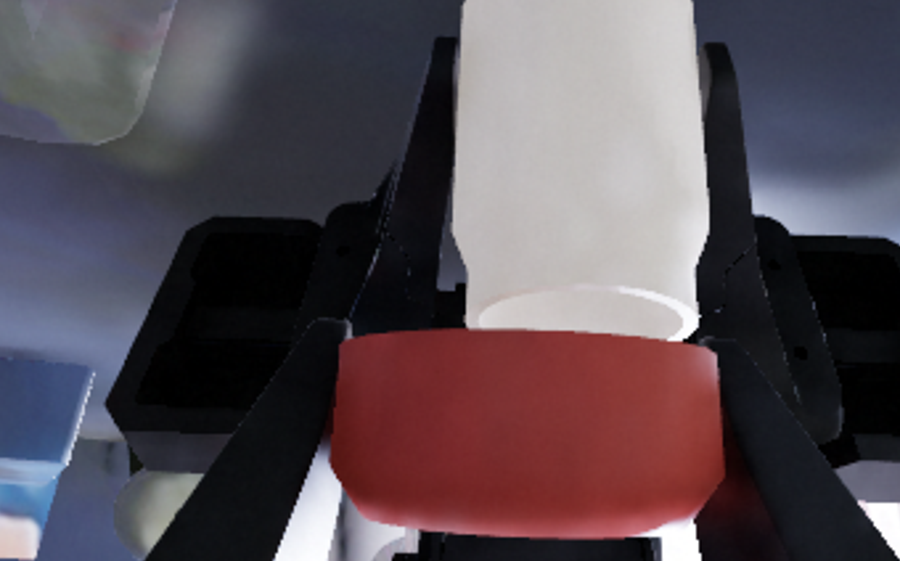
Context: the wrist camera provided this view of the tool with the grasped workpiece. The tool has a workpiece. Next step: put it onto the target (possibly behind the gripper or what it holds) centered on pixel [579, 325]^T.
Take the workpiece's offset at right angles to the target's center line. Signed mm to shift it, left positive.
-7 mm

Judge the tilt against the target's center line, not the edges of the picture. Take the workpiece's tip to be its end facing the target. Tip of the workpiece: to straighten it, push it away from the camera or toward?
Away

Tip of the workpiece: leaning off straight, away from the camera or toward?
Toward

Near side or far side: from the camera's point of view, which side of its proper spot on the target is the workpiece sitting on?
Near side

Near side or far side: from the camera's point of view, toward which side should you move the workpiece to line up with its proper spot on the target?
Far side

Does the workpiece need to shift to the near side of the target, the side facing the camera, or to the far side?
far
